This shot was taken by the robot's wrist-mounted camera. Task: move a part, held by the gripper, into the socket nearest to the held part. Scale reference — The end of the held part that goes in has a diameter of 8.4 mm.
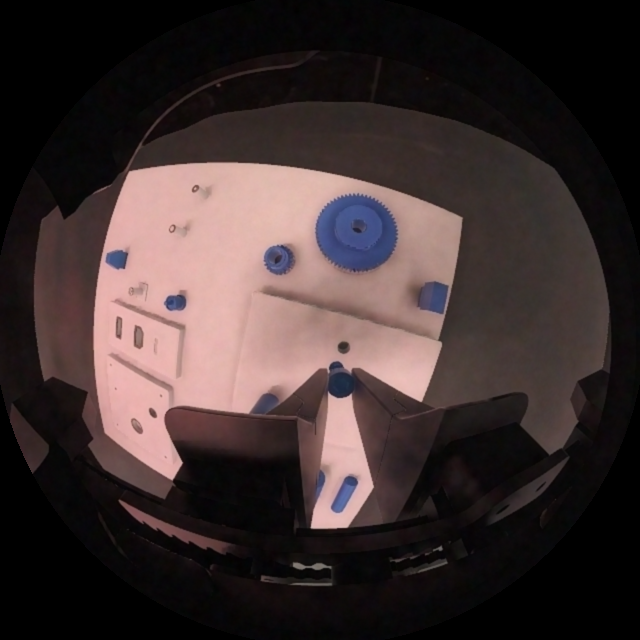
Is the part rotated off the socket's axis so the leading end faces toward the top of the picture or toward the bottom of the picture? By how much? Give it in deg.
0 degrees
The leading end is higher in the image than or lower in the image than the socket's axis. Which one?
Lower
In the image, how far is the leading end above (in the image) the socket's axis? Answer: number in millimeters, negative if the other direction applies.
-4
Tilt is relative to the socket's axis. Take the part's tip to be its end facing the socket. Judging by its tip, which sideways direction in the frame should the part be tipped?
Right
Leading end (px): (336, 367)
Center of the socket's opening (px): (343, 347)
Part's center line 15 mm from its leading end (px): (338, 376)
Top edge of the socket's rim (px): (343, 341)
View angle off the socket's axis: 13 degrees
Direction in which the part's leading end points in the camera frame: [-0.01, -0.08, 1.00]
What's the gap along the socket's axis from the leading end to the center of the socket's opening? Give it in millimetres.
Can't tell exactly when looking along the axis: roughly 31 to 48 mm. A side view would settle it.
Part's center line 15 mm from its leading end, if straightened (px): (336, 376)
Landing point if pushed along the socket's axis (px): (335, 353)
